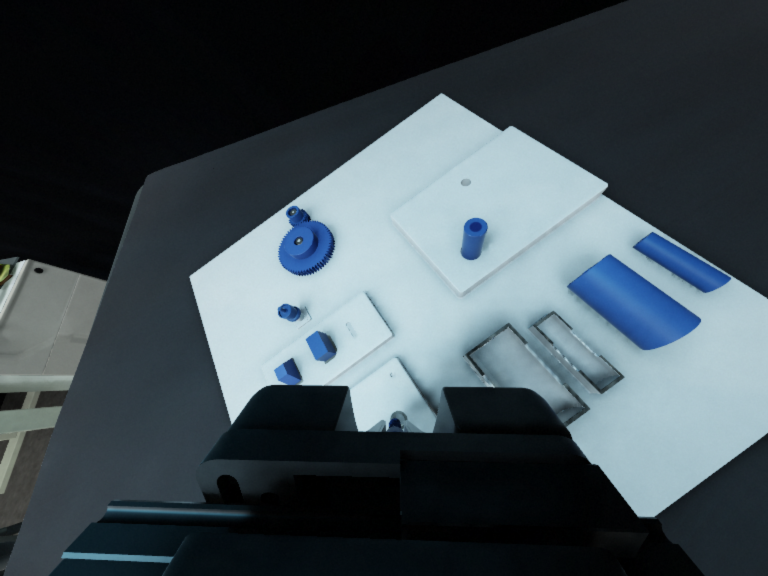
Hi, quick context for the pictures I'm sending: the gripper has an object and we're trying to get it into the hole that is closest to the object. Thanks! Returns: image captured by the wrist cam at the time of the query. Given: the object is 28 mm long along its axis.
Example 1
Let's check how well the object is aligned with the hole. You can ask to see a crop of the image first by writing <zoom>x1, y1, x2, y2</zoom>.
<zoom>350, 370, 450, 470</zoom>
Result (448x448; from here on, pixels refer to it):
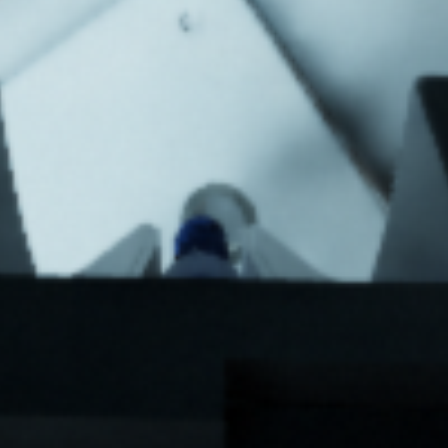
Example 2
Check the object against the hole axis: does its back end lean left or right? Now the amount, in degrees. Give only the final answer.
Right, 11 deg
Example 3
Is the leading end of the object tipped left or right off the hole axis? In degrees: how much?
Left, 11 deg
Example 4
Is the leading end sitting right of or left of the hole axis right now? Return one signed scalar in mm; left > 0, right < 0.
0
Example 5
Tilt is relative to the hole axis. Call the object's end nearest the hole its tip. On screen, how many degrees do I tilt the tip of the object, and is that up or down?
10°, down
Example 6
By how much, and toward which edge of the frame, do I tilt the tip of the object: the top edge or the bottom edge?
10° toward the bottom edge
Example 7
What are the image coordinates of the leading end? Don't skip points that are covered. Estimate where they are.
[201, 243]
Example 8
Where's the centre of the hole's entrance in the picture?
[218, 224]
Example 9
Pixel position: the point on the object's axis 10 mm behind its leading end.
[200, 270]
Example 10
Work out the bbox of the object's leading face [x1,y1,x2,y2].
[173, 214, 228, 273]
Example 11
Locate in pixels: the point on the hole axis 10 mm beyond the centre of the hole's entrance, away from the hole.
[207, 235]
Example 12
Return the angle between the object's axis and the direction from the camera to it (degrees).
20 deg
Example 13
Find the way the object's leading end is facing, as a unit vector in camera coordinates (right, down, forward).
[0.05, 0.17, 0.98]
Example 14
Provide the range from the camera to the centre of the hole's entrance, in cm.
20.3 cm
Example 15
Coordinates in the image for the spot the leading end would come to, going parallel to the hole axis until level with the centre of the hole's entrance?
[219, 227]
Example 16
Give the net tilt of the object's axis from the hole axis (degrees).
15 deg
